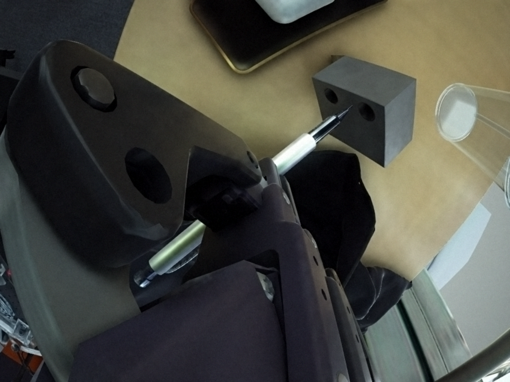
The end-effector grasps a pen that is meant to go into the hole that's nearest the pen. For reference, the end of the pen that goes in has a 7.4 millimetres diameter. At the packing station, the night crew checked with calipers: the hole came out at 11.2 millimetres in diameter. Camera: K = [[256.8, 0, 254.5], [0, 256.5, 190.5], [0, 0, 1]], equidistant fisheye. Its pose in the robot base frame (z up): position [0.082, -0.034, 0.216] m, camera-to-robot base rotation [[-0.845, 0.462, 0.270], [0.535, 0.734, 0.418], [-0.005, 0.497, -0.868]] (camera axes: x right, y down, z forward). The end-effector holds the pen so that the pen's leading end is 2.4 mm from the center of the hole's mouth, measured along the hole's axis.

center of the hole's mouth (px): (366, 111)

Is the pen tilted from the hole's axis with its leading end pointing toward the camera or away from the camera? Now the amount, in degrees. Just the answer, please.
away, 1°

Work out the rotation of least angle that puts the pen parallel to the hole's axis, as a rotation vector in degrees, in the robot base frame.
[0, 2, 0]

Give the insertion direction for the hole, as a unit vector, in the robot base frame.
[-0.91, 0.00, -0.41]

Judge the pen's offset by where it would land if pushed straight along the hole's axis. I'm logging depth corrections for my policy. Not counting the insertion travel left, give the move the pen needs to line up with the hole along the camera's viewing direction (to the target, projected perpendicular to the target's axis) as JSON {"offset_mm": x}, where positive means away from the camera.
{"offset_mm": -4}

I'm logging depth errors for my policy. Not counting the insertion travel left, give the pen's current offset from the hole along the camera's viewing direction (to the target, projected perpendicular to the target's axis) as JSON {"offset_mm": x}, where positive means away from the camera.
{"offset_mm": 4}
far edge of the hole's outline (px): (361, 115)
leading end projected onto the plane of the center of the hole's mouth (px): (354, 104)

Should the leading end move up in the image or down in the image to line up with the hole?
down

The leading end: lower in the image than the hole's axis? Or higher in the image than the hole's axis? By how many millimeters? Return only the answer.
higher, 7 mm

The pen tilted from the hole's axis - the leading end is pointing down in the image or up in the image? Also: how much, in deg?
up, 1°

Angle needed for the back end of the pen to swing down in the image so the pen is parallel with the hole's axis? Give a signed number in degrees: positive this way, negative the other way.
-1
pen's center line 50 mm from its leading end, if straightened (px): (286, 157)
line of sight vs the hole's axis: 53°
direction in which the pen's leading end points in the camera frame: [0.76, -0.63, 0.13]
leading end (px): (352, 106)

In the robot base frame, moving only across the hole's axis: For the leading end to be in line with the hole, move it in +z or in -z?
+z
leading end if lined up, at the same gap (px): (363, 113)

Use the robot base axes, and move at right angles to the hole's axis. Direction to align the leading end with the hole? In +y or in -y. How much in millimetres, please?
+y, 5 mm
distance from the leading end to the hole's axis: 9 mm
